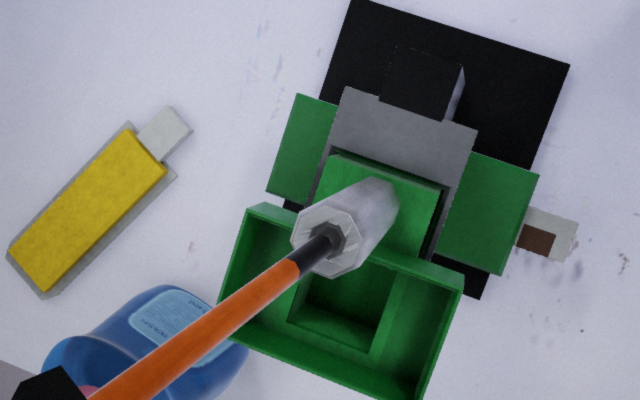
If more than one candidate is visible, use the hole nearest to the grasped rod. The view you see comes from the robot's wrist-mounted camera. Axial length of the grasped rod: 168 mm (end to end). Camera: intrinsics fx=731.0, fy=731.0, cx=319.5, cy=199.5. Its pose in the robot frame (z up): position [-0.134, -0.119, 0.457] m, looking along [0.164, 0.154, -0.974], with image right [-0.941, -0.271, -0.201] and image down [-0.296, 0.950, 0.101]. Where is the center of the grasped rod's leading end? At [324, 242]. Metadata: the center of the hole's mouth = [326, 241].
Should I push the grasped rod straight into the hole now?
Not yet. Tilt the grasped rod's tail end 11° to the right and 8° toward the top of the picture, pivoting on its leading end. Then guide it straight in.

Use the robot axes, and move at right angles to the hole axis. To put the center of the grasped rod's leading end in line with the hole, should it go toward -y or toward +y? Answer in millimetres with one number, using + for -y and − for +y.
0.2

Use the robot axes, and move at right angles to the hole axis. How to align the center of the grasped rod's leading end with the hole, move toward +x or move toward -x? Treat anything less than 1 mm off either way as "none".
none

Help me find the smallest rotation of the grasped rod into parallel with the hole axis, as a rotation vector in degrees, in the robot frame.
[11, -8, 0]

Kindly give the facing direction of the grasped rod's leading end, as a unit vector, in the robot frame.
[-0.14, -0.18, -0.97]

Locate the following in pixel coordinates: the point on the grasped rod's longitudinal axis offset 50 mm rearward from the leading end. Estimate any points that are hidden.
[249, 299]

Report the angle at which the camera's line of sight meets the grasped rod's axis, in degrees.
28°

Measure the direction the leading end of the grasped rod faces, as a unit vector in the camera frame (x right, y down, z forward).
[0.38, -0.23, 0.90]

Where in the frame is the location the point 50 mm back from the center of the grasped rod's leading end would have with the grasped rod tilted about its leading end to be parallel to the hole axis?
[284, 275]

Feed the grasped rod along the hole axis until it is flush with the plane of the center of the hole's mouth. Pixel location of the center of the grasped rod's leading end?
[326, 241]
